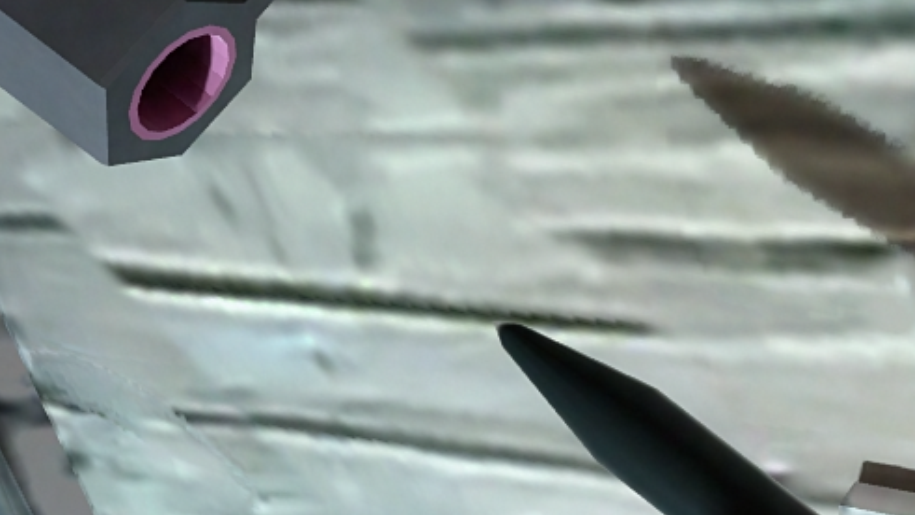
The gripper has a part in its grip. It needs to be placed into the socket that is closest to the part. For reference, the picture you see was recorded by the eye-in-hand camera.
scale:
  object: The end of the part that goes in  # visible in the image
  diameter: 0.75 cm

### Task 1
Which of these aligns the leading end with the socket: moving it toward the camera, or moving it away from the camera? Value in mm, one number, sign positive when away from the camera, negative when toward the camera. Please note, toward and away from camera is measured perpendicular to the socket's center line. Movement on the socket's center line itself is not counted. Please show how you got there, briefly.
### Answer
Leading end at (493, 321), socket at (184, 83)
Gap along the axis ≈ 29.6 mm
Pushed straight in, it lands at (186, 85)
Its miss has a component of 2.6 px away from the camera
Scale that way ≈ 6.68 px/mm
Offset = 2.6 / 6.68 = 0.4 mm
Answer: -0.4
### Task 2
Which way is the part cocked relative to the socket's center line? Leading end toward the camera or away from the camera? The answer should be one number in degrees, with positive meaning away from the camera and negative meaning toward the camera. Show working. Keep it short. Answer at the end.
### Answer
If it were straight, the part would be seen about 78° from end-on
It's seen about 68° from end-on
Its tail end leans 78 - 68 = 10° toward the camera, so its leading end points away from the camera
Answer: +10
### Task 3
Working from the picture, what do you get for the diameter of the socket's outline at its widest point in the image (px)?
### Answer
118 px
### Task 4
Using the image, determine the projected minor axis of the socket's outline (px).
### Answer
61 px
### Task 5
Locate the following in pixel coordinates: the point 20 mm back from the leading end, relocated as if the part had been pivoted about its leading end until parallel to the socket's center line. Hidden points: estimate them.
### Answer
(691, 473)
